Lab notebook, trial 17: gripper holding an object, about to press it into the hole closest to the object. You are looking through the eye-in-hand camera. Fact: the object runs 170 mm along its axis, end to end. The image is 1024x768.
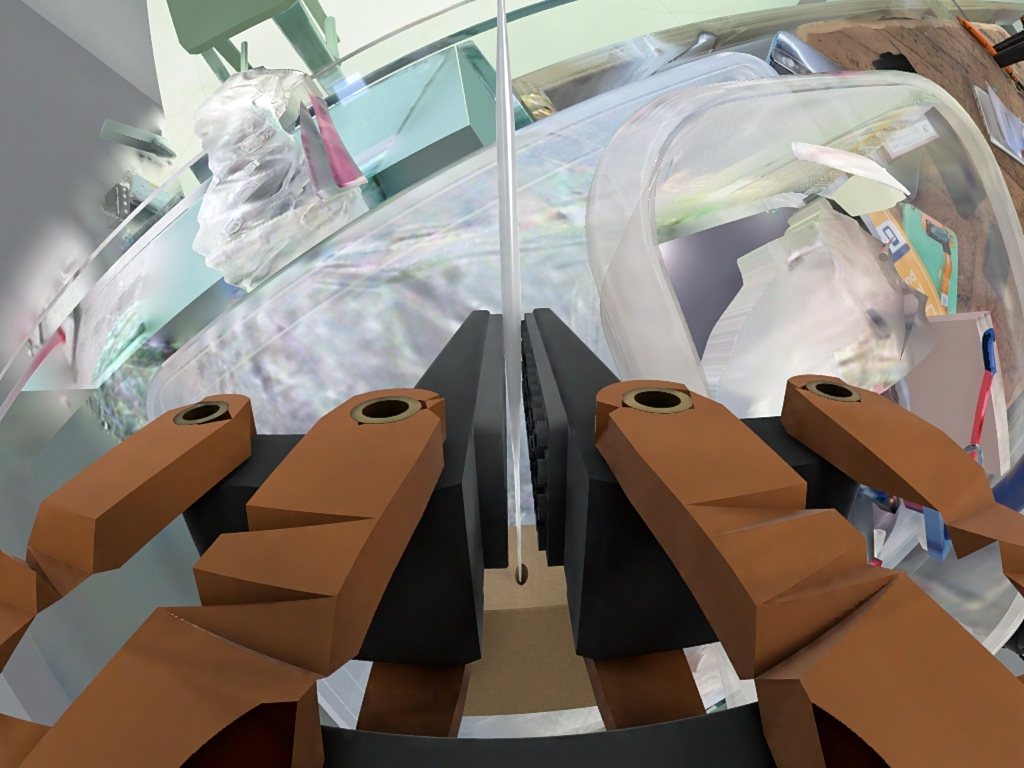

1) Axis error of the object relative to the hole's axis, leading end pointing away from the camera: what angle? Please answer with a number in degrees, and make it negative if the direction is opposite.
-7
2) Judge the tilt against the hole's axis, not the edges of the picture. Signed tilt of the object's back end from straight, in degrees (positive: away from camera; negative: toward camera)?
+7°
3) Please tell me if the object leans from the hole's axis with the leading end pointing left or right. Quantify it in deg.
Left, 1°
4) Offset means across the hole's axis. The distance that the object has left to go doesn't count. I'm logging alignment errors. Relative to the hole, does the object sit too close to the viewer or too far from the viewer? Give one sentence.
It sits too close to the viewer.
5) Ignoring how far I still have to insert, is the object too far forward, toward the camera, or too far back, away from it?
It's too far forward.
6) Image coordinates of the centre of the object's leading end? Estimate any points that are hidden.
(520, 579)
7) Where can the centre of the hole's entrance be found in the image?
(521, 574)
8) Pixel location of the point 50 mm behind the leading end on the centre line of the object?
(514, 383)
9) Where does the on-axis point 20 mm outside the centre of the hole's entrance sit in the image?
(517, 508)
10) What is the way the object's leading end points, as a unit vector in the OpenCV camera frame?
[0.03, 0.99, 0.11]
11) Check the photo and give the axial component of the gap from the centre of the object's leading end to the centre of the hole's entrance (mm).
0.5 mm
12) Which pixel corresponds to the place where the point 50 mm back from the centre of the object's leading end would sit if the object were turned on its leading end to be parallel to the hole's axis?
(508, 388)
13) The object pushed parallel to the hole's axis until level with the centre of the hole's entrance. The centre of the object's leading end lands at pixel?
(520, 580)
